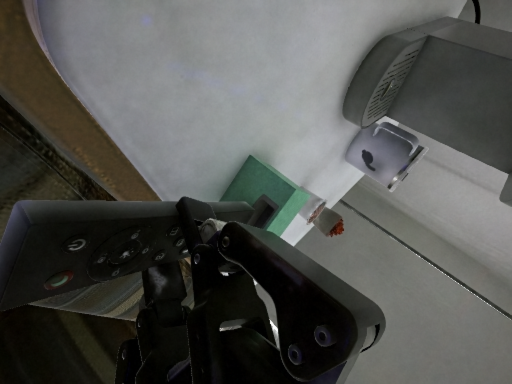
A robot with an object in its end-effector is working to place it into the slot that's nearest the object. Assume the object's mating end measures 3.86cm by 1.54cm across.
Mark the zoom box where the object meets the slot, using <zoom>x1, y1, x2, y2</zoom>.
<zoom>50, 100, 290, 340</zoom>
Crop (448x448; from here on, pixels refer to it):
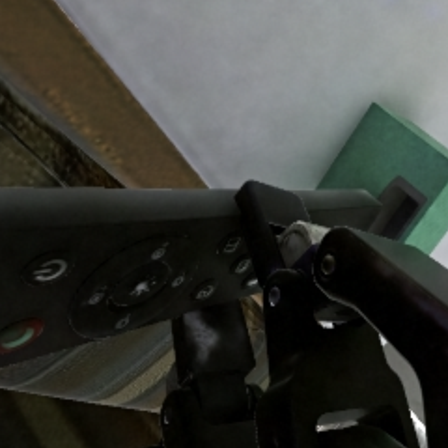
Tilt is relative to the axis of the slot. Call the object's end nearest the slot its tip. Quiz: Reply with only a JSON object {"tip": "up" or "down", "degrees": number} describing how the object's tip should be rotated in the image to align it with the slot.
{"tip": "down", "degrees": 4}
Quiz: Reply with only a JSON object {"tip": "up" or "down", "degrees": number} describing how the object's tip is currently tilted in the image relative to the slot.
{"tip": "up", "degrees": 4}
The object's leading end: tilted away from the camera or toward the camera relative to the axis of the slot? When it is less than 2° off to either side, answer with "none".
none
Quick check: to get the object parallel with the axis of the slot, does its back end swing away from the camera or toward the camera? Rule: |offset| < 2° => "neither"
neither
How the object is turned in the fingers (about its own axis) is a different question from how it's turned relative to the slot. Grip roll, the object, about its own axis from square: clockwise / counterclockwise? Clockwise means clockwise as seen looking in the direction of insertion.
counterclockwise
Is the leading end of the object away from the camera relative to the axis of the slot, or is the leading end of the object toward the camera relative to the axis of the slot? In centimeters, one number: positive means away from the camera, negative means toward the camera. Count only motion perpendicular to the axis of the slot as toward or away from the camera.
1.49
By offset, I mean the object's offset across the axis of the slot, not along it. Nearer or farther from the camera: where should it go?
nearer
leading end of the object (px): (353, 227)
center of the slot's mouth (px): (382, 226)
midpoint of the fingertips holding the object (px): (230, 233)
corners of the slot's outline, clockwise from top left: (393, 181), (419, 204), (370, 271), (347, 247)
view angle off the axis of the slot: 28°
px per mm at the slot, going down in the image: 2.1
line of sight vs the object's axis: 32°
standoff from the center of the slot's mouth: 0.20 cm
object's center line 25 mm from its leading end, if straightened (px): (323, 227)
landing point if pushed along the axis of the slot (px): (355, 227)
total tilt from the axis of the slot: 4°
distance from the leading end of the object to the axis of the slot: 1.49 cm
